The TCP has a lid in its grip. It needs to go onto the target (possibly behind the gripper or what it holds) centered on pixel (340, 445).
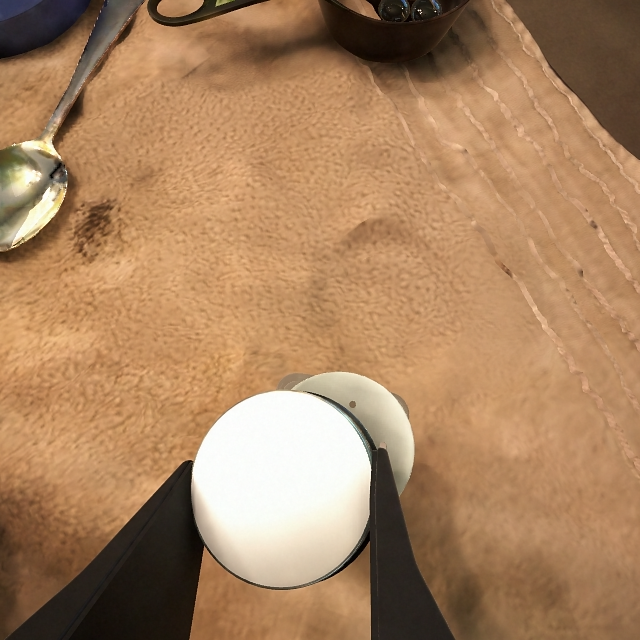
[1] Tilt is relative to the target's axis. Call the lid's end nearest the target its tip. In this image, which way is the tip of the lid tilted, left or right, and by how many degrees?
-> Right, 13 degrees

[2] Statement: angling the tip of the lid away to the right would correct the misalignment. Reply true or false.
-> false

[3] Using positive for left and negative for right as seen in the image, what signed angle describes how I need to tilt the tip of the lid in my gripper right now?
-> 13°

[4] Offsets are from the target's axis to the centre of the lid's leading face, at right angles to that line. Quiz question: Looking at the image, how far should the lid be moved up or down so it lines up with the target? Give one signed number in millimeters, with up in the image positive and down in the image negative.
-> +9.6 mm

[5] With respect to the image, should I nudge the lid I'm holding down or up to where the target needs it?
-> up

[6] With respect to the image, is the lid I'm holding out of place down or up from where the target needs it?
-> down

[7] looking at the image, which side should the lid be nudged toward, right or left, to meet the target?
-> right

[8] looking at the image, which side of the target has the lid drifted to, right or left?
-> left

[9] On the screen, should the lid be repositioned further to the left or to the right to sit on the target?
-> It should be repositioned further to the right.
